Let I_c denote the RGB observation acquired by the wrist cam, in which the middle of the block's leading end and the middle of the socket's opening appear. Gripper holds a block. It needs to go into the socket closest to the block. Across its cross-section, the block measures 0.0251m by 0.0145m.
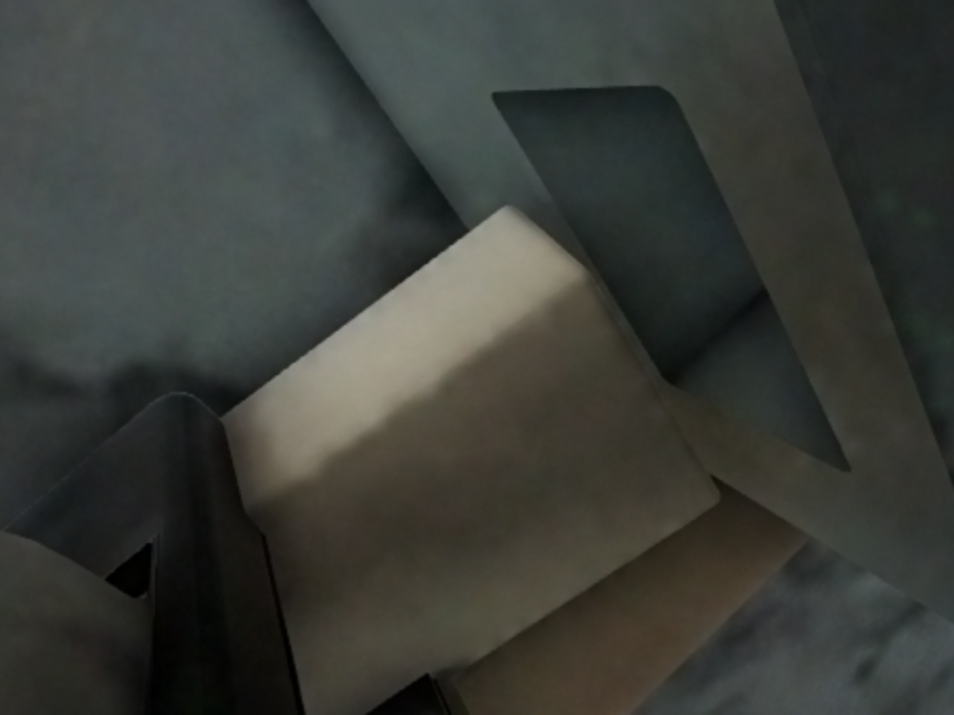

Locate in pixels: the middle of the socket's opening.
[667, 280]
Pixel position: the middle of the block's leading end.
[619, 351]
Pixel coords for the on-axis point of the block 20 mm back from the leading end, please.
[410, 497]
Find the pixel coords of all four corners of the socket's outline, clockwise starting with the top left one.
[487, 92], [669, 84], [855, 477], [665, 382]
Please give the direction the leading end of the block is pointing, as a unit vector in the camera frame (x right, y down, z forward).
[0.80, -0.58, -0.13]
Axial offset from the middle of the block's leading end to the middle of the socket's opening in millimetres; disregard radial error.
3 mm
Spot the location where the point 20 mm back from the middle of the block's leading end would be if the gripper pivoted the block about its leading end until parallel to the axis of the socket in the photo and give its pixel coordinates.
[427, 529]
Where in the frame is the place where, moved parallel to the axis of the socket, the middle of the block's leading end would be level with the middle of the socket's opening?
[649, 325]
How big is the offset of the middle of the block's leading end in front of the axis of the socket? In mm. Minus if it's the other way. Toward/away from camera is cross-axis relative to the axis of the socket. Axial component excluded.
-9
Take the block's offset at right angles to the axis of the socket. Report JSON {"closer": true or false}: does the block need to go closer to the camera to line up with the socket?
{"closer": true}
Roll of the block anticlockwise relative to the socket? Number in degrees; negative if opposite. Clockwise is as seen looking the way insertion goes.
-3
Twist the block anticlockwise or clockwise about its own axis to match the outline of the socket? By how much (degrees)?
Anticlockwise, 3°
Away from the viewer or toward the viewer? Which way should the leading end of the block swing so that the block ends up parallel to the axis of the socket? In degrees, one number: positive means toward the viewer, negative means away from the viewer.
-9
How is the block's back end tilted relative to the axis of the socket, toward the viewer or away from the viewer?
Away
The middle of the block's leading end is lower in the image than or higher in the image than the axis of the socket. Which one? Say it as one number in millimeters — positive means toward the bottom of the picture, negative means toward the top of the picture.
1
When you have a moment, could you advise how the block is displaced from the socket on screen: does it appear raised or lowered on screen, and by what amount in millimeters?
Lowered, 1 mm
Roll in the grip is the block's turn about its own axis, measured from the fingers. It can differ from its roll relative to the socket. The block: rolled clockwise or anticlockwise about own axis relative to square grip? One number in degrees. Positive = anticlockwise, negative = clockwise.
-3
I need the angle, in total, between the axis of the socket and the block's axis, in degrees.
12°
